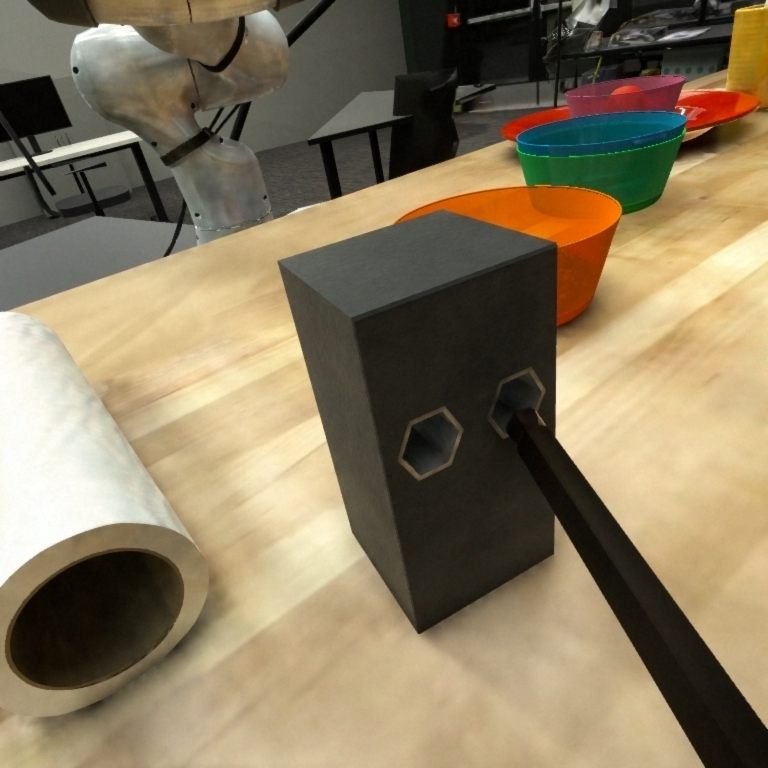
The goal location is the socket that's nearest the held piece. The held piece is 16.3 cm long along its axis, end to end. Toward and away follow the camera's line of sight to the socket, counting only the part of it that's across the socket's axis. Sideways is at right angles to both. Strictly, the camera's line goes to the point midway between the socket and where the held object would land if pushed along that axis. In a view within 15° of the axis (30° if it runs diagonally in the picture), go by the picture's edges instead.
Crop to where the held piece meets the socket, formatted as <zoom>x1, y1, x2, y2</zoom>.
<zoom>440, 310, 670, 540</zoom>
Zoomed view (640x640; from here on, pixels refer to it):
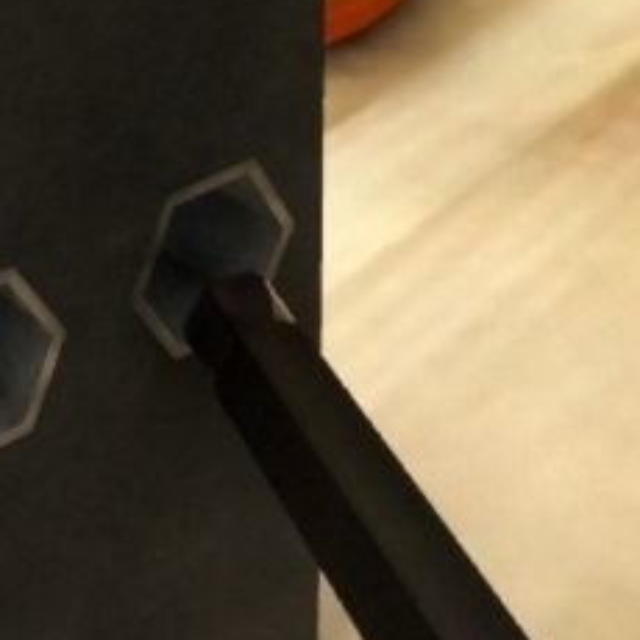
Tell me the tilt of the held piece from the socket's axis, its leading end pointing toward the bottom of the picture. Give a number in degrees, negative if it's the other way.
-13
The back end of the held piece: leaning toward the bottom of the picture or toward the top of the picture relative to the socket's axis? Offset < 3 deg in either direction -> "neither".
Down
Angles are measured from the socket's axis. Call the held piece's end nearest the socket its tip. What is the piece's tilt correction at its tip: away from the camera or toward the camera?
The tip needs 15° toward the camera.
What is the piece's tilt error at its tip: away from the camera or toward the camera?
The tip is off by 15° away from the camera.
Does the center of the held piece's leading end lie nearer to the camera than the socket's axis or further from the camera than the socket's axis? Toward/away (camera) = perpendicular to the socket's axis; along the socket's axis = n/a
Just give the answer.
Further
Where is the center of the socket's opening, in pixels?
(214,261)
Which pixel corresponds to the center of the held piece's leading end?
(222,303)
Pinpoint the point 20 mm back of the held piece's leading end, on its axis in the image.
(317,451)
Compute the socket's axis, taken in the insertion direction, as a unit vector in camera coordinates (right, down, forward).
[-0.46, -0.41, 0.79]
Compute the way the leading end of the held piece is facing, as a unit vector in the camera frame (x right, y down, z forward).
[-0.12, -0.48, 0.87]
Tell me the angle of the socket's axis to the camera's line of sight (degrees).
50
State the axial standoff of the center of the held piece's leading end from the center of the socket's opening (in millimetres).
1.2
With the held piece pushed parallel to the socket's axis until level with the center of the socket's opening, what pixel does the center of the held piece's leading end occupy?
(213,296)
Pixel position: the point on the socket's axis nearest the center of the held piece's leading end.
(223,267)
